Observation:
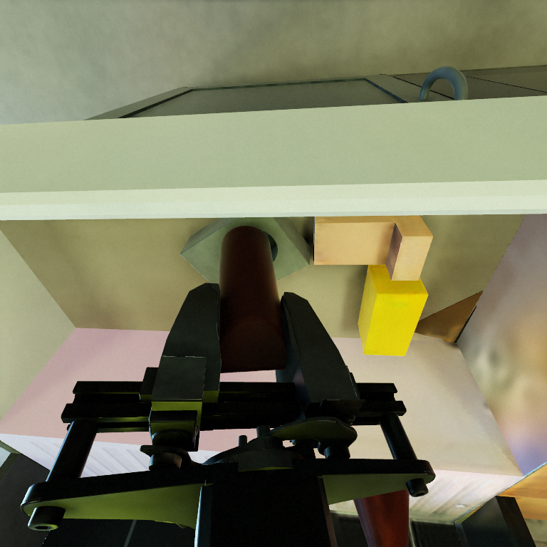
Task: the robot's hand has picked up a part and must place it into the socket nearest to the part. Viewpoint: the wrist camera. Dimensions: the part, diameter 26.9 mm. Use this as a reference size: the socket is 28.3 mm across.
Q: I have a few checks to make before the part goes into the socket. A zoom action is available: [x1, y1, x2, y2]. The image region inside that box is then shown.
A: [90, 170, 330, 410]
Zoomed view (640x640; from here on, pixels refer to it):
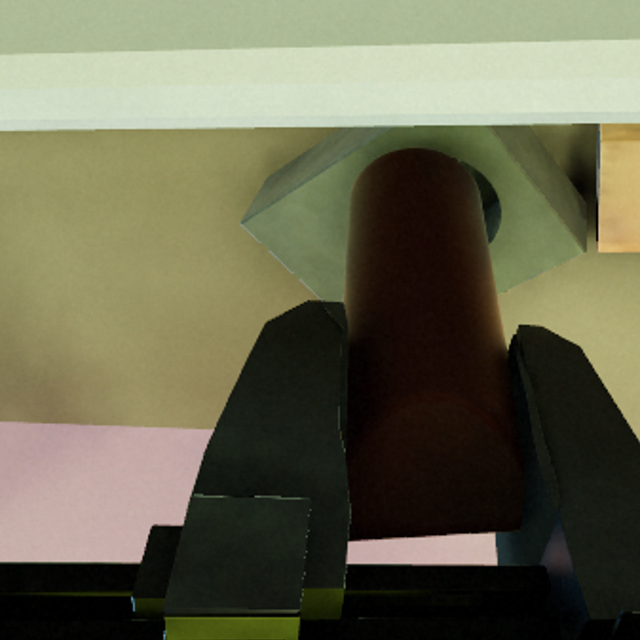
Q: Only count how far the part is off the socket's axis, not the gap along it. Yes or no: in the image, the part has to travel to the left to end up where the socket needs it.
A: No
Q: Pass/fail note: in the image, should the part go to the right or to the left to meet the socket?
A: To the right
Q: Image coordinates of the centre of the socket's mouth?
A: (436, 211)
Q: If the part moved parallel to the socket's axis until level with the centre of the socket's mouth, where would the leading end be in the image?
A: (420, 187)
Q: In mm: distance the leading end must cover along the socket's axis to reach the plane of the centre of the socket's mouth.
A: 6 mm
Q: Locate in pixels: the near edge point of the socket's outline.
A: (452, 157)
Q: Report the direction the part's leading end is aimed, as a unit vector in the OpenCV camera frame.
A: [-0.11, -0.64, 0.76]
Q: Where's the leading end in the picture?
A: (415, 203)
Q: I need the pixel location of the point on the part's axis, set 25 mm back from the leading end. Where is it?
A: (419, 281)
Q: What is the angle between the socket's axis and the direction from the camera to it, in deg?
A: 36
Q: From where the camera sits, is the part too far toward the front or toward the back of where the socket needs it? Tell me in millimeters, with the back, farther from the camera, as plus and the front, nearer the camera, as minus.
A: -5 mm
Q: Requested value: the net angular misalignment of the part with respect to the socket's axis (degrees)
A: 11
